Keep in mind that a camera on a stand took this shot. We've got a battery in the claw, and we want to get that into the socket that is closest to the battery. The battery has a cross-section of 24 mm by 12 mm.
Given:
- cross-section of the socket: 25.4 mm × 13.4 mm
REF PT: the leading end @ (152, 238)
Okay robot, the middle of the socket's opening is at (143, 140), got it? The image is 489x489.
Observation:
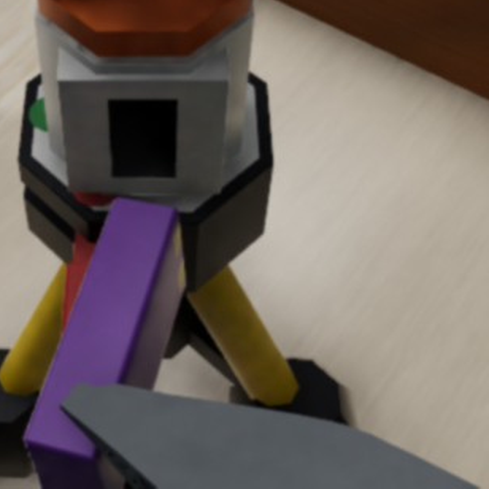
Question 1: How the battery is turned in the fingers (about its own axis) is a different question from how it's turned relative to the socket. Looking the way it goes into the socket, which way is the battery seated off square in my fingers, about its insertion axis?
Counterclockwise
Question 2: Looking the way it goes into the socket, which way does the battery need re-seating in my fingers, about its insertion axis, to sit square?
Clockwise
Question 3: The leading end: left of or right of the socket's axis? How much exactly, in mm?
2 mm right
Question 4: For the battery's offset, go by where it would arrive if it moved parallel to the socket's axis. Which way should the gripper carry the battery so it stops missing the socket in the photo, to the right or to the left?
It should carry it to the left.
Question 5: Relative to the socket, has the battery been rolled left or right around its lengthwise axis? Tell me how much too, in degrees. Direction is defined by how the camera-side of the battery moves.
5° left
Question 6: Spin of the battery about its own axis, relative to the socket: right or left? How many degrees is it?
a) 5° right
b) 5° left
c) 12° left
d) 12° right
b
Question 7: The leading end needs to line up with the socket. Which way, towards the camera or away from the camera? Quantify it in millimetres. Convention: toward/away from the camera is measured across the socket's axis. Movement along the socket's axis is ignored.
1 mm towards
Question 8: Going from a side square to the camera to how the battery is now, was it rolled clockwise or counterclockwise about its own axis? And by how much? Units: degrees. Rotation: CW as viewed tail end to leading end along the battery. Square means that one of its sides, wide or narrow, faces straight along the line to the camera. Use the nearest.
15° counterclockwise
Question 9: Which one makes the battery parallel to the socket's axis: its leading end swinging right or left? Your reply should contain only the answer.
left
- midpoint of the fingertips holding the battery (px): (72, 431)
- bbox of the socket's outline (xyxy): [107, 98, 178, 179]
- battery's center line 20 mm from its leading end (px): (120, 330)
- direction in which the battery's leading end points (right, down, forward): [0.35, -0.72, 0.60]
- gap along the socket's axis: 23 mm
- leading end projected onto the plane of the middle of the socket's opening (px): (152, 142)
